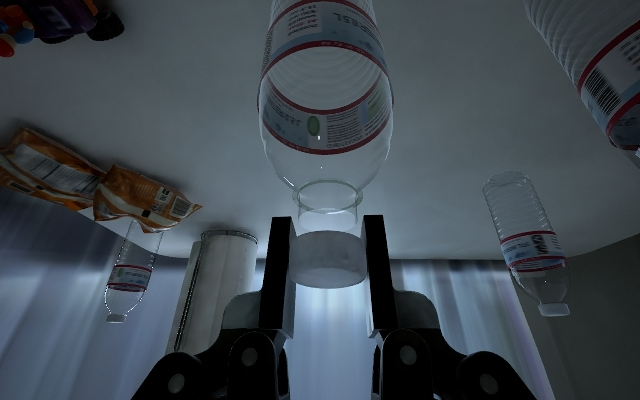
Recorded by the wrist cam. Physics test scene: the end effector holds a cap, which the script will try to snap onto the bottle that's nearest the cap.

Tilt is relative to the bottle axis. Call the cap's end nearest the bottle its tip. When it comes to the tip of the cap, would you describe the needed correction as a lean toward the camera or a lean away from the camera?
Toward

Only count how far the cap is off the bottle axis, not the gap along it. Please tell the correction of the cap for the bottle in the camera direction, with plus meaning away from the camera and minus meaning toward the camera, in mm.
-2.0 mm

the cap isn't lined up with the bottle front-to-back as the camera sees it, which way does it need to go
forward, toward the camera
